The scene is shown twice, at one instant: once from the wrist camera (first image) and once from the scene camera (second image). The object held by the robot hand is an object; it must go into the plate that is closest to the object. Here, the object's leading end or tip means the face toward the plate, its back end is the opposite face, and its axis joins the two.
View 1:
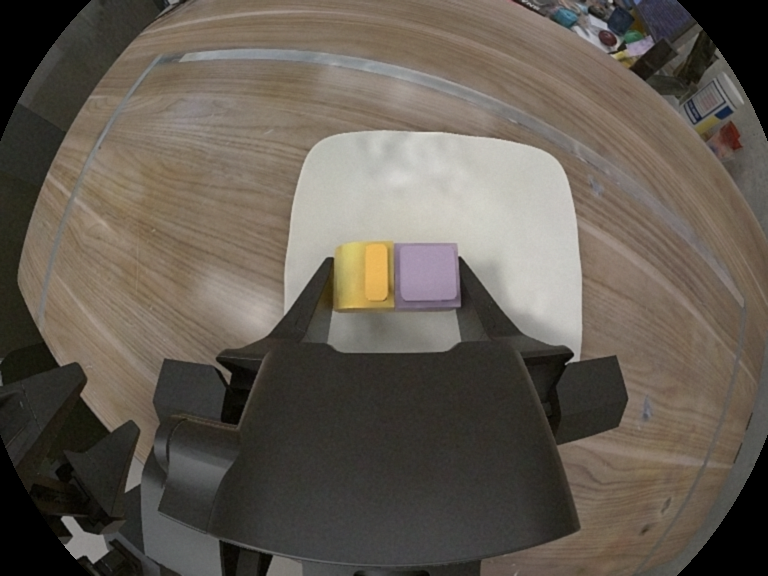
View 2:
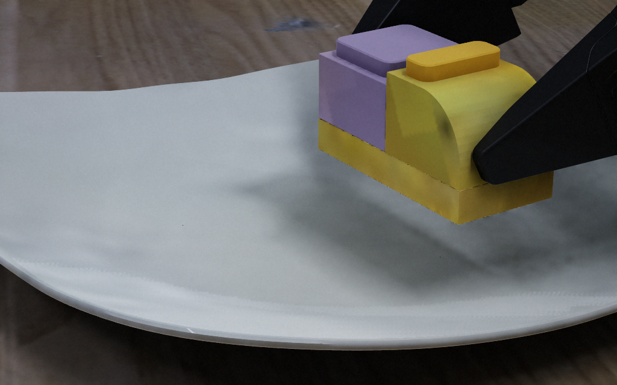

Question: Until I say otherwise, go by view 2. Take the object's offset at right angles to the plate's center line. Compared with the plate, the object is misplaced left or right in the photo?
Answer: Right

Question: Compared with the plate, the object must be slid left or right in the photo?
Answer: Left

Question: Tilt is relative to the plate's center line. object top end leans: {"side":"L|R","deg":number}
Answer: {"side":"L","deg":3}

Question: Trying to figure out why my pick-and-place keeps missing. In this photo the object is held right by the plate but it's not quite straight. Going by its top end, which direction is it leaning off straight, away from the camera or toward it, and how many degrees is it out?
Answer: Toward the camera, 3°

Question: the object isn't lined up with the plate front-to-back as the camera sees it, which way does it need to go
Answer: back, away from the camera
